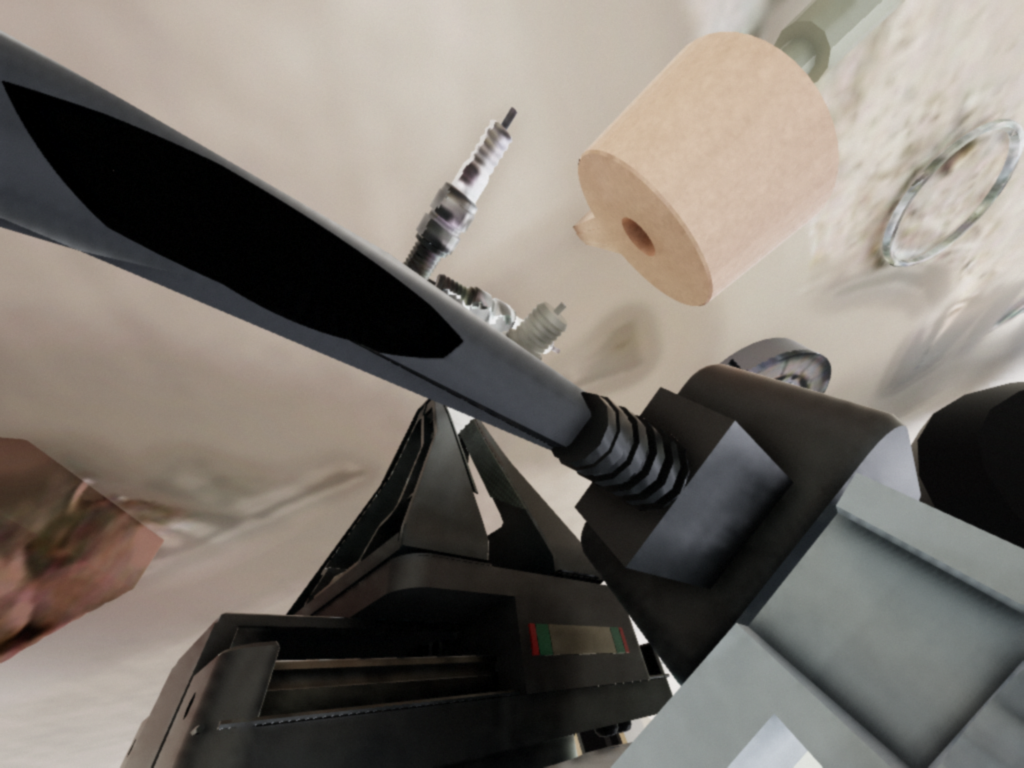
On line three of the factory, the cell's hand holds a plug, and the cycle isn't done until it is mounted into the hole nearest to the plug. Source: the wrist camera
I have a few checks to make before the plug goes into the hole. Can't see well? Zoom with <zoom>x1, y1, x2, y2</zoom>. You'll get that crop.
<zoom>500, 190, 700, 390</zoom>
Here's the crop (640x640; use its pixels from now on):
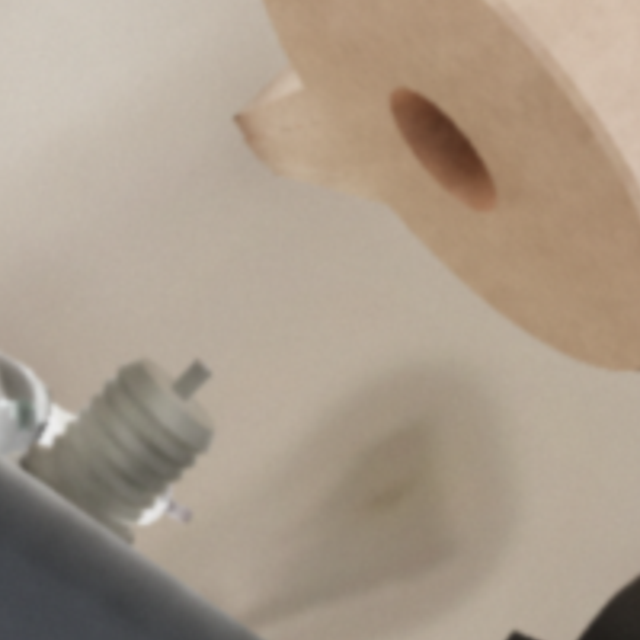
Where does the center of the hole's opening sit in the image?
[442, 151]
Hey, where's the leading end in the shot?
[207, 363]
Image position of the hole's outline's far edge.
[424, 167]
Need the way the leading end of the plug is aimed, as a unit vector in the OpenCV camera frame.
[0.65, -0.65, -0.40]
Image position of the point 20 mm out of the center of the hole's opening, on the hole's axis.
[282, 297]
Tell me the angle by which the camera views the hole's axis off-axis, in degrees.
73
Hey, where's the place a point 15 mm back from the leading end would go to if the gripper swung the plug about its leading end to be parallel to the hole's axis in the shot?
[100, 461]
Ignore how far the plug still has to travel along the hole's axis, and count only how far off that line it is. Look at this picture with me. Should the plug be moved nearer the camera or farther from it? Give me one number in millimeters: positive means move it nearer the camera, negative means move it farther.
-1.6 mm
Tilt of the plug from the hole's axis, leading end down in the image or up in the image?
up
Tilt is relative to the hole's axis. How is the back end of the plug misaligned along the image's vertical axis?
Tilted down
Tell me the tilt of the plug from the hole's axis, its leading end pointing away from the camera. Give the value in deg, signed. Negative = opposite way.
-9
